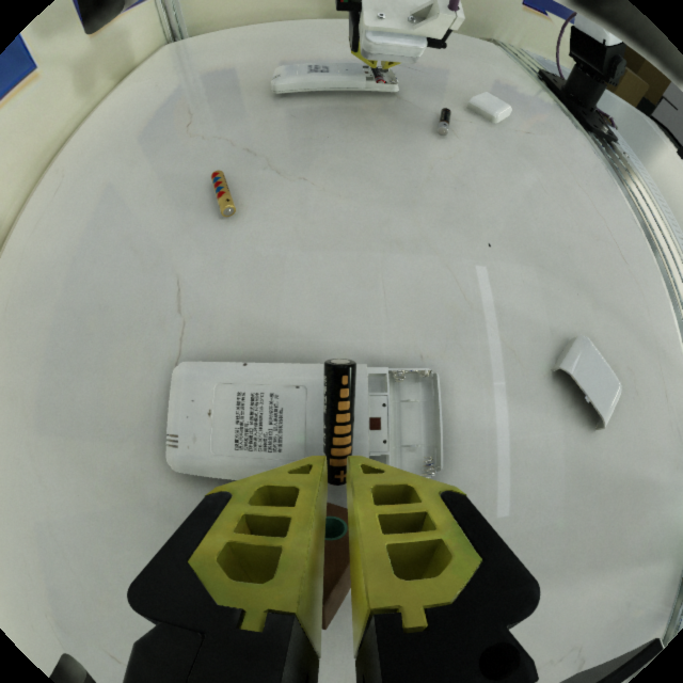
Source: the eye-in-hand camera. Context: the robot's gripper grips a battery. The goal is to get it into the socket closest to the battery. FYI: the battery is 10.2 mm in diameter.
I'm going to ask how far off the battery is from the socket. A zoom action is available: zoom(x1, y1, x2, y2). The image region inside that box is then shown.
zoom(240, 350, 460, 570)
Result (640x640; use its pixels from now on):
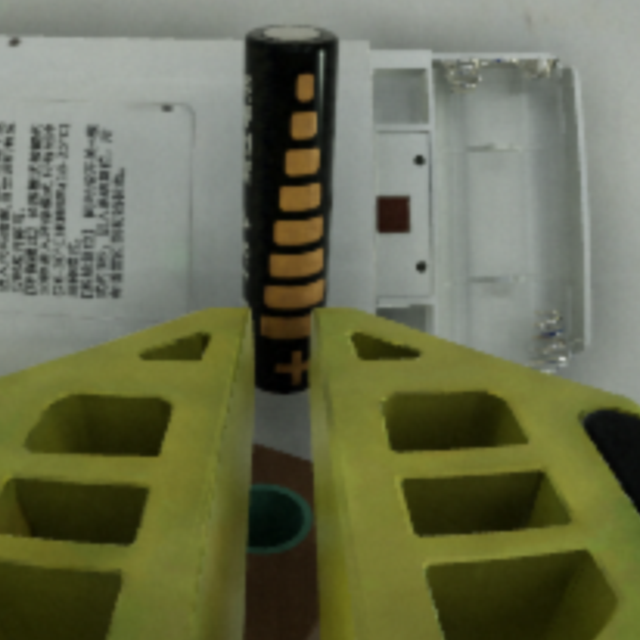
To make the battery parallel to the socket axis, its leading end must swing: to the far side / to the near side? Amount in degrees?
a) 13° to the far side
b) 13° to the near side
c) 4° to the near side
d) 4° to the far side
d
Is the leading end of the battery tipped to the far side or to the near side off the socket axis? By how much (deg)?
Near side, 4°
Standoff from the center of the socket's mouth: 21.9 mm
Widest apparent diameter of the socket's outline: 83 px
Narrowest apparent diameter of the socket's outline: 58 px
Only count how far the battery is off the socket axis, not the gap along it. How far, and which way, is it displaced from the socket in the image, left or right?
2.6 mm right
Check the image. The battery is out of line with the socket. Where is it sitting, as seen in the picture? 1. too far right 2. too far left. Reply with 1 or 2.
1
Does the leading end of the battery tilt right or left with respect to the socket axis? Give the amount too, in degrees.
Left, 1°
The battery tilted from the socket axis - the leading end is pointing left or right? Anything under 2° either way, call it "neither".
neither
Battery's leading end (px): [282, 379]
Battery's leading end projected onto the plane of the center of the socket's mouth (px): [281, 496]
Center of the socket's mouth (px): [262, 517]
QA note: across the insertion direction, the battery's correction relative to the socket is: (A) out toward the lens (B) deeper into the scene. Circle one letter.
A
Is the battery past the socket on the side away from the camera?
Yes
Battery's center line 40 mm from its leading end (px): [290, 74]
